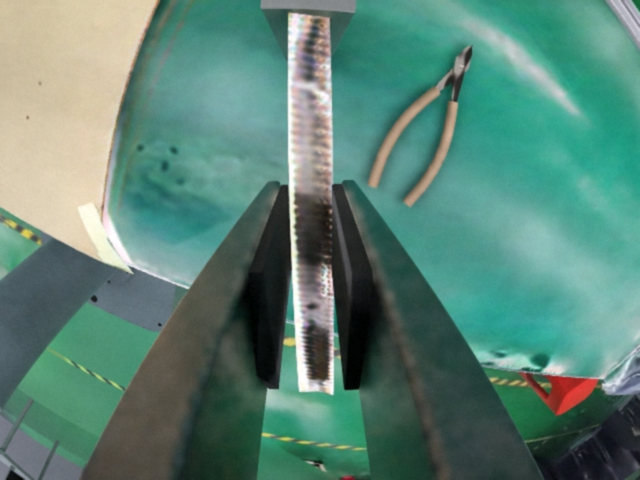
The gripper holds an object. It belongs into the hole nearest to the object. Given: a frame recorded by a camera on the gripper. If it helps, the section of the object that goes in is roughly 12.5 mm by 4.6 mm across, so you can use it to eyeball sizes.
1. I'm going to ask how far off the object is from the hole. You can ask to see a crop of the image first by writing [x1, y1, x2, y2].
[200, 0, 410, 210]
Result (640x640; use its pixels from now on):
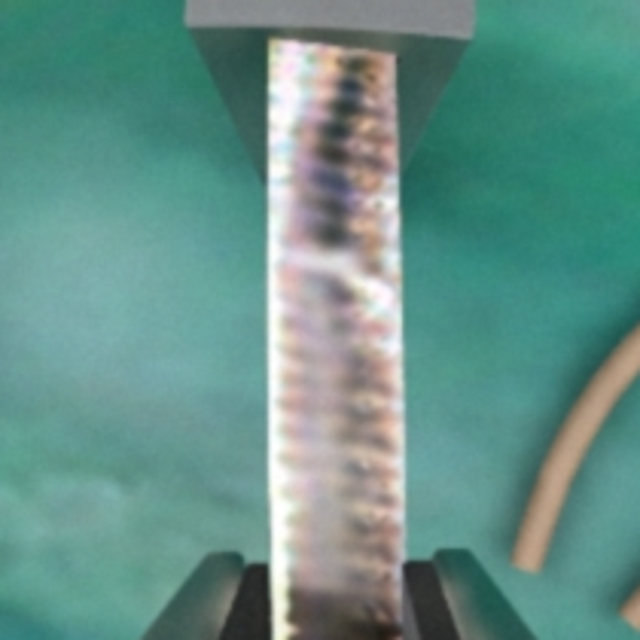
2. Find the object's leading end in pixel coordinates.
(330,47)
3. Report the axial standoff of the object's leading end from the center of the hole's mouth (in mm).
0.9
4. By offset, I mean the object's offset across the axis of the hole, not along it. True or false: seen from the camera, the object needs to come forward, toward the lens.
False
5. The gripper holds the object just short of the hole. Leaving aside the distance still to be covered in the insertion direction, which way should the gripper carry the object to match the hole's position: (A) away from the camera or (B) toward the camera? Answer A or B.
A
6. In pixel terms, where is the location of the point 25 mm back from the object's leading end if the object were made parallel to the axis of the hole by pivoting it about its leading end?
(315,284)
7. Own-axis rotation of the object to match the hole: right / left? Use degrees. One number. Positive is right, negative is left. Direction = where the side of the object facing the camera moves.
-5
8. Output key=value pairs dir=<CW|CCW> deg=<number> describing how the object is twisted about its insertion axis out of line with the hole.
dir=CW deg=5
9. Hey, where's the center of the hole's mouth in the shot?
(334,60)
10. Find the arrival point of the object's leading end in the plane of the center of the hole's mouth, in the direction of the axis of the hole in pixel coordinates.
(331,39)
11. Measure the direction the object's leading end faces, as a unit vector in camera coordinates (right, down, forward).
[0.00, -0.94, -0.34]
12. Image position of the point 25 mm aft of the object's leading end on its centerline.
(330,282)
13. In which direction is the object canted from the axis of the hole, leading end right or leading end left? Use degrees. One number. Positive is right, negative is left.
-3
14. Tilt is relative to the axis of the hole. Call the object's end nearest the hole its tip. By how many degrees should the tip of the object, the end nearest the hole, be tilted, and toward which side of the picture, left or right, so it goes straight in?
3° to the right
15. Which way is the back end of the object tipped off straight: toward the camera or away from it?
The back end is tipped toward the camera.
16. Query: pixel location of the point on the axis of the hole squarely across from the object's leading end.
(334,68)
